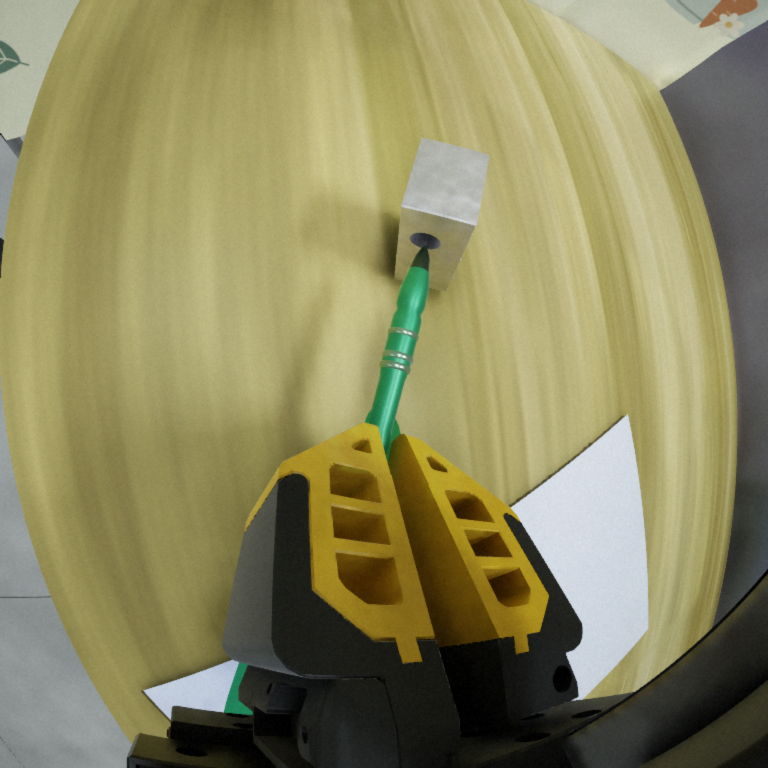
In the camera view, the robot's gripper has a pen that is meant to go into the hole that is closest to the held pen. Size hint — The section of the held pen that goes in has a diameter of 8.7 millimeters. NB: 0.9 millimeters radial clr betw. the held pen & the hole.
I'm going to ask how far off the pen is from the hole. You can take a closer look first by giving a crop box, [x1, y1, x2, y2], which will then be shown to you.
[360, 170, 520, 330]
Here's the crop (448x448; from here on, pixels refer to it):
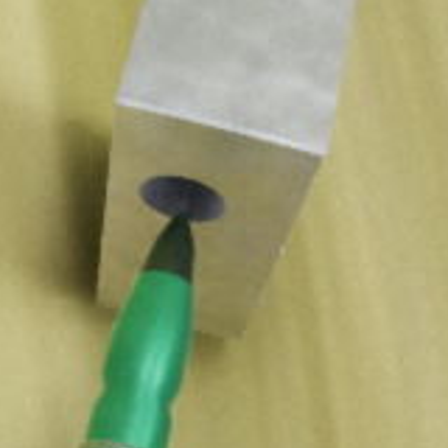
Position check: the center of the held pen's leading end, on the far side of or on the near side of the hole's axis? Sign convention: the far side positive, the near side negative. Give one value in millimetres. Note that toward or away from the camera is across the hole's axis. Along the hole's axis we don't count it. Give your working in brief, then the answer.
Leading end at (181,216), hole at (182,199)
Gap along the axis ≈ 4.3 mm
Pushed straight in, it lands at (189,185)
Its miss has a component of 15.9 px to the near side
Scale that way ≈ 4.19 px/mm
Offset = 15.9 / 4.19 = 3.8 mm
So: -3.8
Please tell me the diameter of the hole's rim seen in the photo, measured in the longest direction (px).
89 px
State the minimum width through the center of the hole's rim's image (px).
43 px
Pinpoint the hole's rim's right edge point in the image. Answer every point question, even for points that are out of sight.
(226,211)
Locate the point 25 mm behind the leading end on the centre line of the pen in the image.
(131,417)
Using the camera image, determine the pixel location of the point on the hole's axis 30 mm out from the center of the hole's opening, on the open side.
(123,433)
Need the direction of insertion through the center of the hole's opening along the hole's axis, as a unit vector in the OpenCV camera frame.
[0.25, -0.96, 0.13]
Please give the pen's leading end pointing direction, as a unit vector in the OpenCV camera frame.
[0.24, -0.96, 0.14]
